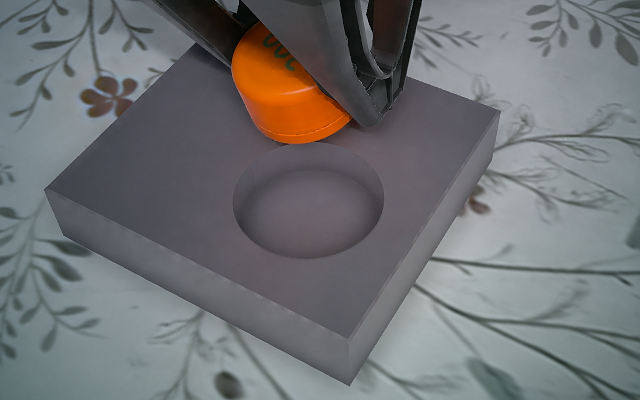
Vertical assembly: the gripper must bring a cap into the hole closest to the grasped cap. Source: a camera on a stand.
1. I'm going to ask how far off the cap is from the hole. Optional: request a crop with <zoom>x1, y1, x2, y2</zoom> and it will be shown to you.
<zoom>110, 0, 480, 370</zoom>
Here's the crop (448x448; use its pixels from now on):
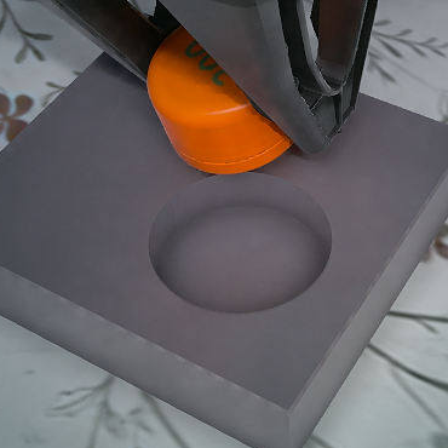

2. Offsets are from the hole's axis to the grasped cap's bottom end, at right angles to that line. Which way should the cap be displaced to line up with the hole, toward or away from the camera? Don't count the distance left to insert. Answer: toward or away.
toward

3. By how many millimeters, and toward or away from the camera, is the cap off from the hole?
28.2 mm away from the camera.

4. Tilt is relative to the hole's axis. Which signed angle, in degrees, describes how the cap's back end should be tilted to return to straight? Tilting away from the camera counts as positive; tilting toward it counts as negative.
+6°

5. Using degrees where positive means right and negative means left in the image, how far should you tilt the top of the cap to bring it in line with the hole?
13°

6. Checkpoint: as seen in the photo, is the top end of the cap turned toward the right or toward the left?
left
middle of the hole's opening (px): [240, 238]
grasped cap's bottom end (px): [238, 115]
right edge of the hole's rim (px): [331, 232]
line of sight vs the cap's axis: 42 deg
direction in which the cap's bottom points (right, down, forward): [0.25, 0.52, 0.82]
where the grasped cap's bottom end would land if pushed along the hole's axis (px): [239, 137]
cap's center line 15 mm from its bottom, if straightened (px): [235, 60]
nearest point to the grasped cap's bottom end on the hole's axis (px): [238, 217]
